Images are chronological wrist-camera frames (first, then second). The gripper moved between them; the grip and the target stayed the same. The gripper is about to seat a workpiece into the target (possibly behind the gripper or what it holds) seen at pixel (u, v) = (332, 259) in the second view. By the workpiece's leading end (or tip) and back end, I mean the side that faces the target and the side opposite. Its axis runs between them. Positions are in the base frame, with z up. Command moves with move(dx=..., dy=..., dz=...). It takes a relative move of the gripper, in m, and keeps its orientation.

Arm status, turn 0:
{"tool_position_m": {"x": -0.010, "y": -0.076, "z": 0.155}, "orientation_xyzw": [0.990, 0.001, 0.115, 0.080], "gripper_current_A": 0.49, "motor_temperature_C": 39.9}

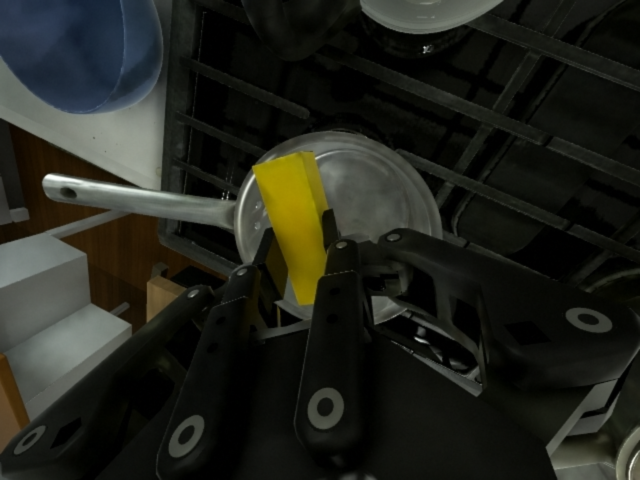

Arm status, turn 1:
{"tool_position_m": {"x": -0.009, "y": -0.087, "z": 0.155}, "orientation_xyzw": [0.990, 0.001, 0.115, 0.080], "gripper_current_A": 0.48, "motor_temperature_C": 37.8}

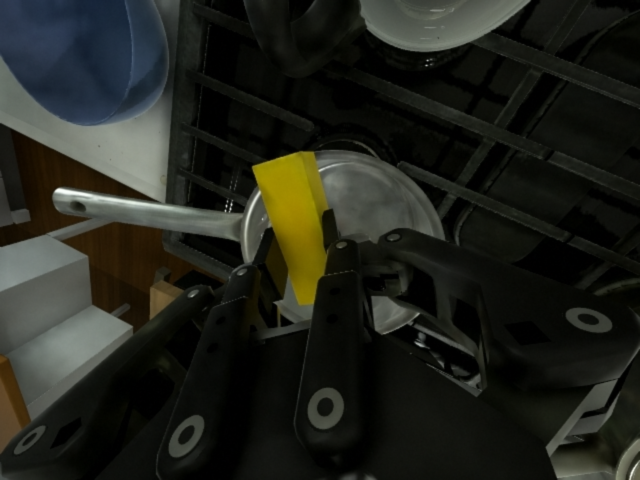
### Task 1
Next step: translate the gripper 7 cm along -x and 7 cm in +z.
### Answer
move(dx=-0.070, dy=0.000, dz=0.070)
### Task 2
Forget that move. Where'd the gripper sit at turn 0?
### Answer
{"x": -0.010, "y": -0.076, "z": 0.155}
